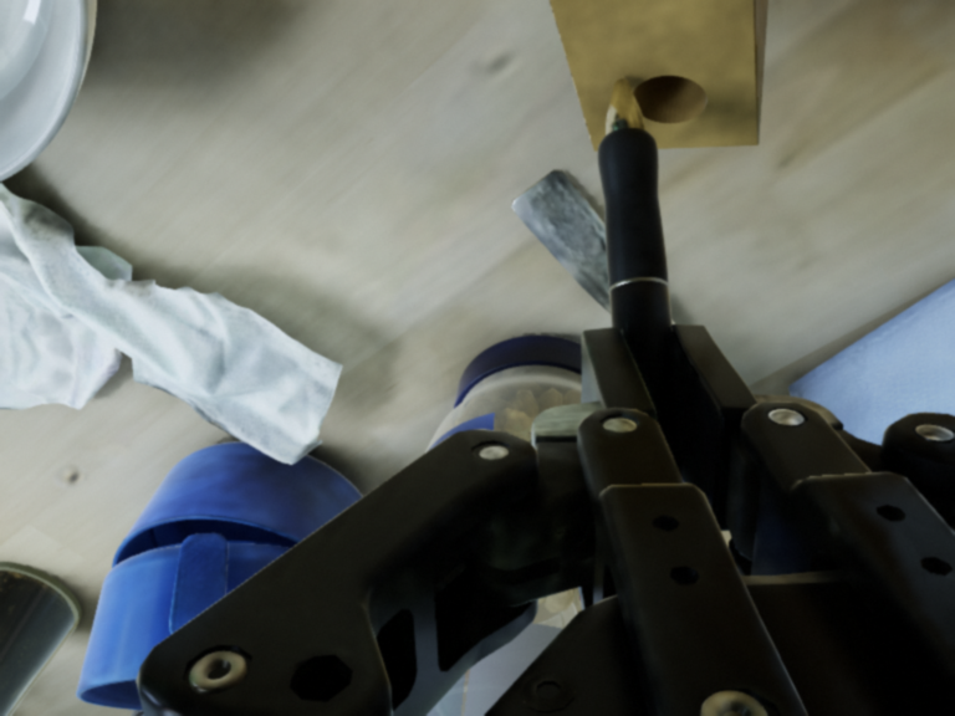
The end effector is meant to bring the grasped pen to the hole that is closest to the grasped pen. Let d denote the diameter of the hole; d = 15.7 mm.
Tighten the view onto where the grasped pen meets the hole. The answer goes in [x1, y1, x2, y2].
[460, 0, 780, 320]
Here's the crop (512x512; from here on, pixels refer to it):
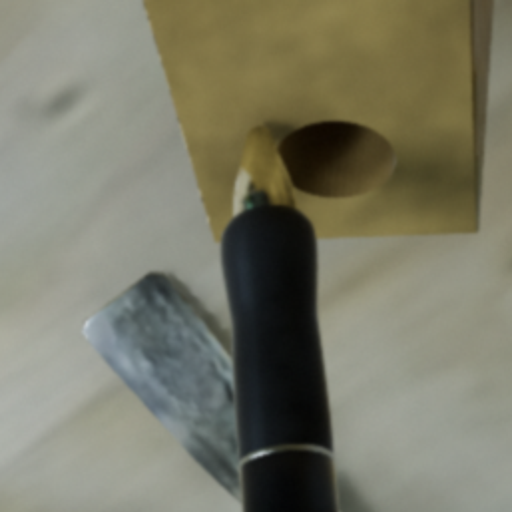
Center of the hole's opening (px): (334, 160)
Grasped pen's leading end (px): (258, 131)
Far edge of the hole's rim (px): (328, 197)
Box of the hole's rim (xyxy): [275, 121, 395, 197]
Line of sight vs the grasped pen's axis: 56.0°
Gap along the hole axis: 1.2 mm
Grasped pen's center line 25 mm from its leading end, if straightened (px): (236, 294)
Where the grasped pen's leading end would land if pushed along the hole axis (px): (259, 124)
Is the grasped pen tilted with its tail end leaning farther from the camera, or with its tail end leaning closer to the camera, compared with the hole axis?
Farther
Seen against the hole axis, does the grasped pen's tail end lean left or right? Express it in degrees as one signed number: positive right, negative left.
10.6
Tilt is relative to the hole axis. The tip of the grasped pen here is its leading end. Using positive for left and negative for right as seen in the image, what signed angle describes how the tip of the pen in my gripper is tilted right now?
10.6°
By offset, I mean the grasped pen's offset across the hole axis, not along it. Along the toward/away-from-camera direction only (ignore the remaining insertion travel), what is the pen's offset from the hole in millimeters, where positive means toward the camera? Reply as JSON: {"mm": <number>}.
{"mm": 6.2}
